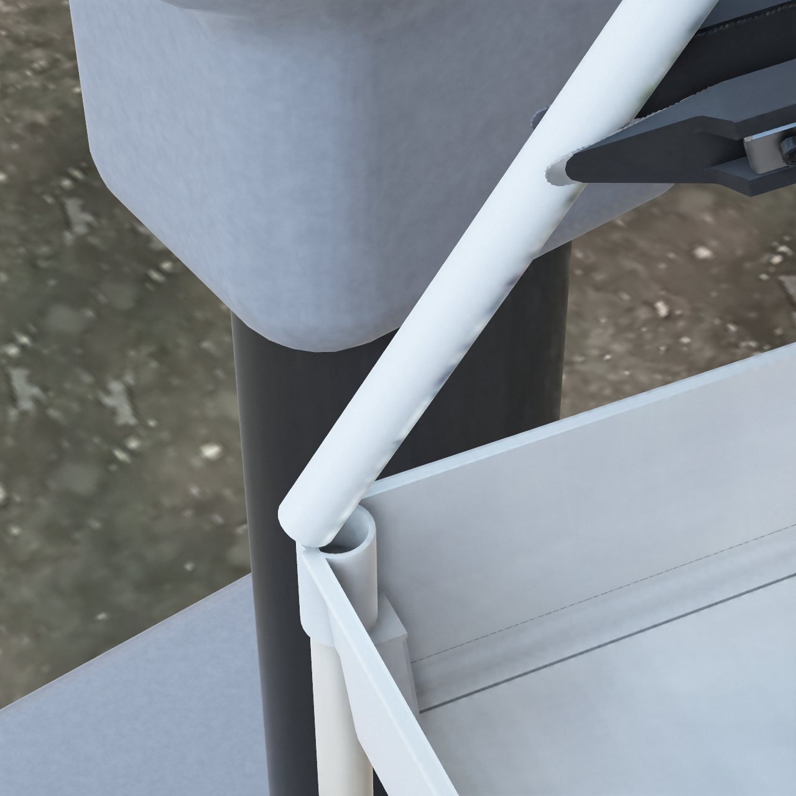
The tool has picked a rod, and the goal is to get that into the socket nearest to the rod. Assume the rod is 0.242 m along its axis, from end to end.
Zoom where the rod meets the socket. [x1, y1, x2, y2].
[150, 320, 430, 600]
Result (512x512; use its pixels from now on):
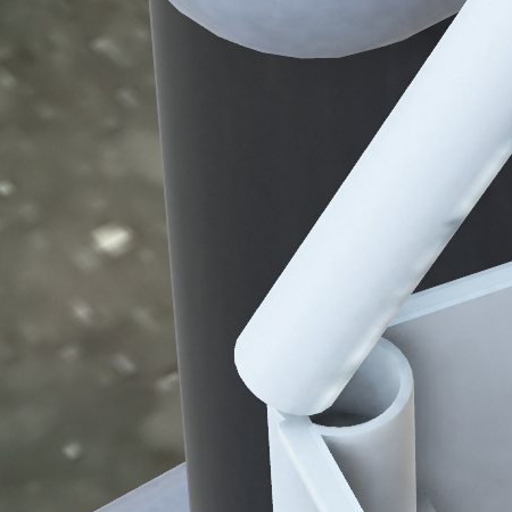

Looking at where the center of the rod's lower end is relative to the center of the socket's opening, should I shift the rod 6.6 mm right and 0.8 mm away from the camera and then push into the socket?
Not yet. Swing the rod's back end 27° left, pivoting on its lower end. Then make that move, and push it straight in.

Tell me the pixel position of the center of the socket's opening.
(339, 380)

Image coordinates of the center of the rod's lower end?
(285, 370)

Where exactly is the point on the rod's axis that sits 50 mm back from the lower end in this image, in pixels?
(467, 109)

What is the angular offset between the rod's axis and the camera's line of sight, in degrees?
47°

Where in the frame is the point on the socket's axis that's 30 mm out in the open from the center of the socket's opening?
(333, 211)

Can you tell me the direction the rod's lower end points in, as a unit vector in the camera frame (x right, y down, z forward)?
[-0.45, 0.64, 0.63]

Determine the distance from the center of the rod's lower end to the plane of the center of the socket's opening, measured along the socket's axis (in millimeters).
3.3 mm

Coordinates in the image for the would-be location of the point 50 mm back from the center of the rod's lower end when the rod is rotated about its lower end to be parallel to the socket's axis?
(270, 76)

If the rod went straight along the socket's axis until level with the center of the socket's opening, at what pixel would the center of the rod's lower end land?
(286, 388)
